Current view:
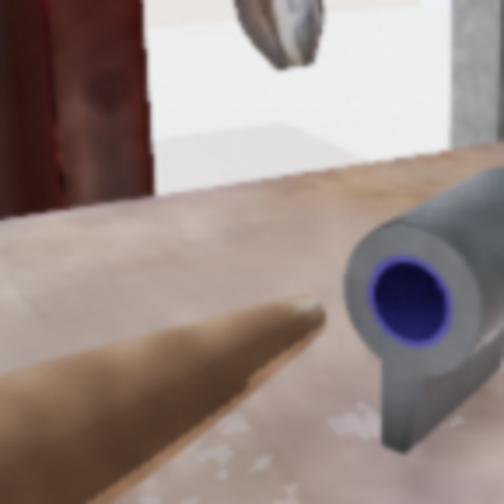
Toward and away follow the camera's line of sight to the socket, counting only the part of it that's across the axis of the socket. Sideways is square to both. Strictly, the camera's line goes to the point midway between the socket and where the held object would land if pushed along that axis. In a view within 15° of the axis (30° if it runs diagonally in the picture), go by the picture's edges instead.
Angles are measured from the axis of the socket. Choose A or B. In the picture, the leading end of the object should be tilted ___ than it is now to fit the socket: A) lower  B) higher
B
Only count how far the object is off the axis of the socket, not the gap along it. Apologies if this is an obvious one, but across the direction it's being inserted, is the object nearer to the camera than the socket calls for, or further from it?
further
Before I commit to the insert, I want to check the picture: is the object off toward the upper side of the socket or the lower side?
It's off toward the upper side in the picture.
